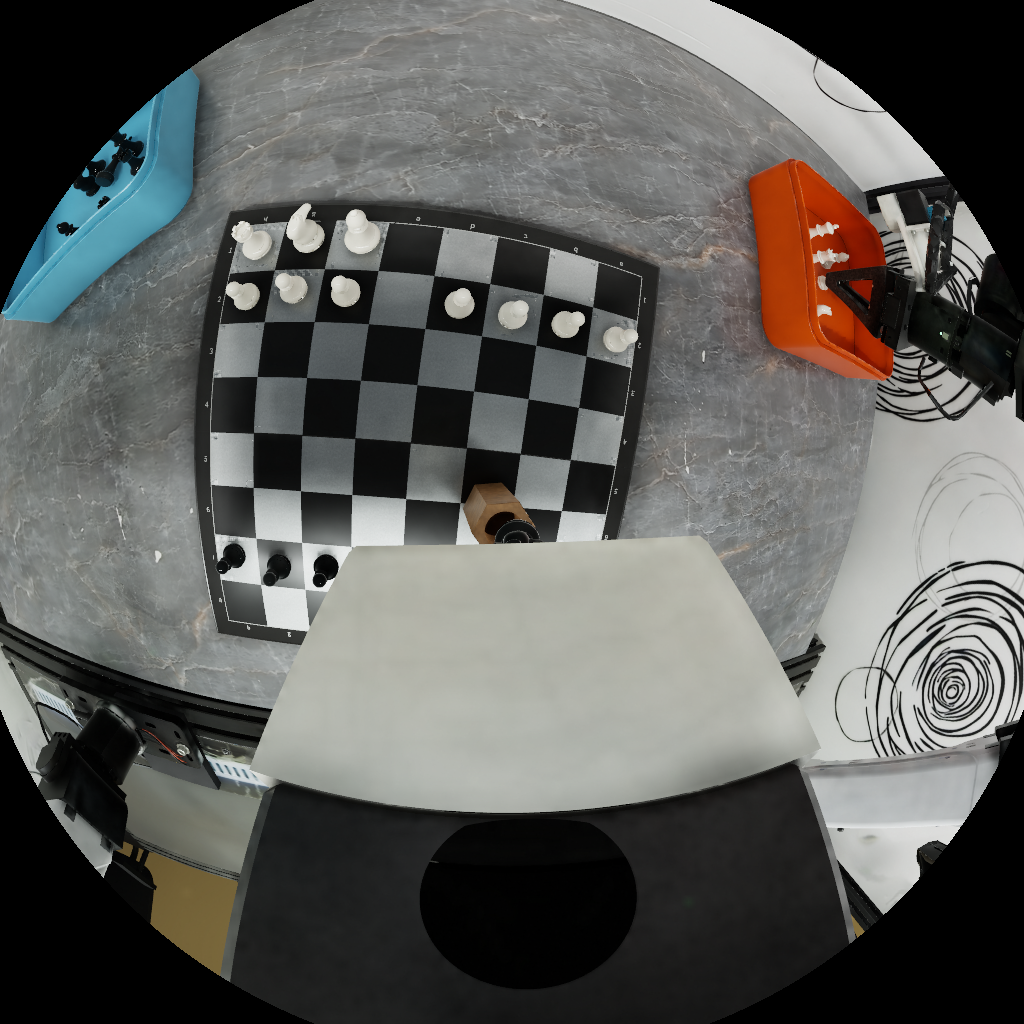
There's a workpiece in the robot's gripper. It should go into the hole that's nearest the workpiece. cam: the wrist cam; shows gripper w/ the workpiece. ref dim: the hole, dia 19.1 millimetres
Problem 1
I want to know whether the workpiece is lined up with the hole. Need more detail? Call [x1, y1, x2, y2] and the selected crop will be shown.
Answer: [430, 460, 560, 590]
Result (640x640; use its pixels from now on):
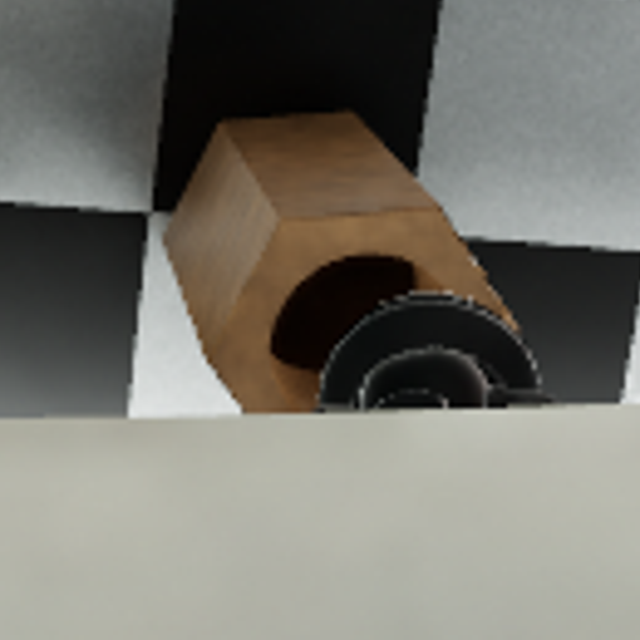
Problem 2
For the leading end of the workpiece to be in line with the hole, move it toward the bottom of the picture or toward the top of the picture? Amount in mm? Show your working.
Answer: Leading end at (429, 384), hole at (366, 347)
Gap along the axis ≈ 25.6 mm
Pushed straight in, it lands at (366, 292)
Its miss has a component of 54.3 px toward the top of the picture
Scale that way ≈ 9.72 px/mm
Offset = 54.3 / 9.72 = 5.6 mm
Answer: 5.6 mm down
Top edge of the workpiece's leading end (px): (429, 286)
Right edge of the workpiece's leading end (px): (534, 385)
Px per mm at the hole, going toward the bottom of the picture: 9.6
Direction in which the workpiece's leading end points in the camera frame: [-0.01, -0.37, 0.93]
